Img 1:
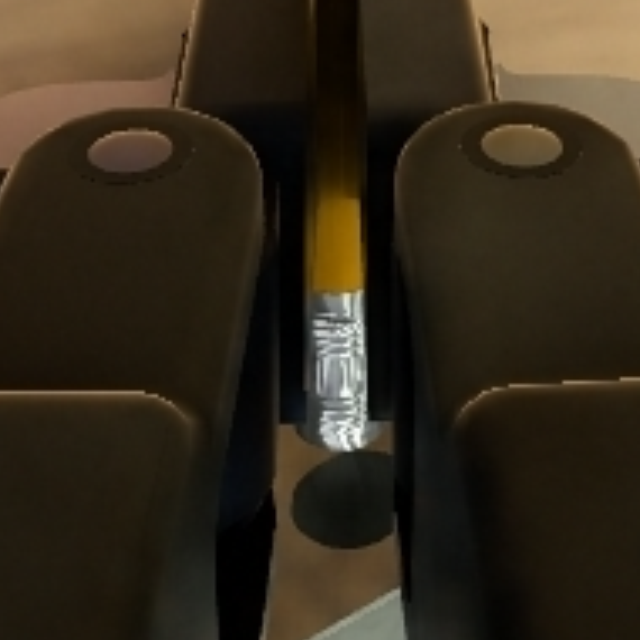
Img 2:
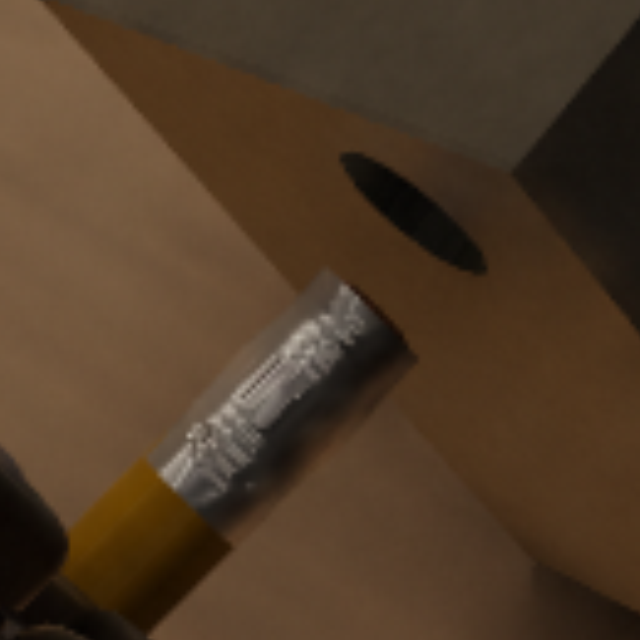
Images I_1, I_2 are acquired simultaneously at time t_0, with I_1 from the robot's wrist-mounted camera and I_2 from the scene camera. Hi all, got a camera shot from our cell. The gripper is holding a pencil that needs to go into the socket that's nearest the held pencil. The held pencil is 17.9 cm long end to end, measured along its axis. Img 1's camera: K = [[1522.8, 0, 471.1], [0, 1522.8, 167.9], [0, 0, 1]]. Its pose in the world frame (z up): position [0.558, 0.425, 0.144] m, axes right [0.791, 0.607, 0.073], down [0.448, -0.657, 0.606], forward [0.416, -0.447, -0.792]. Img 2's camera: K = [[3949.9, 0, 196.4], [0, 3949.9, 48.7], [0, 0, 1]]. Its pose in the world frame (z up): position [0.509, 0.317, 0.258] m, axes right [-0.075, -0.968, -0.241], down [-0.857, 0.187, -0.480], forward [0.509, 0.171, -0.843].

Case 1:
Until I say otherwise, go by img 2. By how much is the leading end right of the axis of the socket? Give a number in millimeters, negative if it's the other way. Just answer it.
1.9
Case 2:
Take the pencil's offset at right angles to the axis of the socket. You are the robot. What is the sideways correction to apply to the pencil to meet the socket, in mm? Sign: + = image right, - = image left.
-1.9 mm
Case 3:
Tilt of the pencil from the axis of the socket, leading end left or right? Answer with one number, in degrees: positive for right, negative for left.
5
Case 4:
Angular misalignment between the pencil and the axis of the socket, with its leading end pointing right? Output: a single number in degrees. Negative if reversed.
5
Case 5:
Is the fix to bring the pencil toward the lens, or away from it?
Toward the lens, 3.3 mm.
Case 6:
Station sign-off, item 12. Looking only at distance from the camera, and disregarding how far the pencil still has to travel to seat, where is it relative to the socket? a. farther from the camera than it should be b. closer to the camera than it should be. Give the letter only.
a
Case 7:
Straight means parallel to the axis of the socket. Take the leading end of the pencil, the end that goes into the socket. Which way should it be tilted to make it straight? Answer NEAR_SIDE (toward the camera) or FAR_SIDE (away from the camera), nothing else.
FAR_SIDE
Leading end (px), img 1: [339, 425]
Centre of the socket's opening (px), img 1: [354, 497]
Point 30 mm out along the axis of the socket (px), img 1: [279, 222]
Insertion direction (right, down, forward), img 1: [0.13, 0.78, 0.61]
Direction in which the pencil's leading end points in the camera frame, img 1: [-0.03, 0.87, 0.49]
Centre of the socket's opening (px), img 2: [413, 213]
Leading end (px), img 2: [379, 307]
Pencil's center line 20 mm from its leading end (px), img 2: [135, 554]
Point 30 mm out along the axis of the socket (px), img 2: [78, 618]
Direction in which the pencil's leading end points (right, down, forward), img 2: [0.70, -0.71, 0.03]
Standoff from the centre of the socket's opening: 4.8 mm
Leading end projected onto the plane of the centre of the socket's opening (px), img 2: [430, 245]
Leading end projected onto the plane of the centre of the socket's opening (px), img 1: [349, 463]
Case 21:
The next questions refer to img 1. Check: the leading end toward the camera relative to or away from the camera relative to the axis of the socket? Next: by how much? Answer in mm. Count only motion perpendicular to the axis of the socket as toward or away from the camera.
Away, 3.8 mm
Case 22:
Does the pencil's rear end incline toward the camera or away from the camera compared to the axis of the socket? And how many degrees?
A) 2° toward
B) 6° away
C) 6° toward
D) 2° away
B
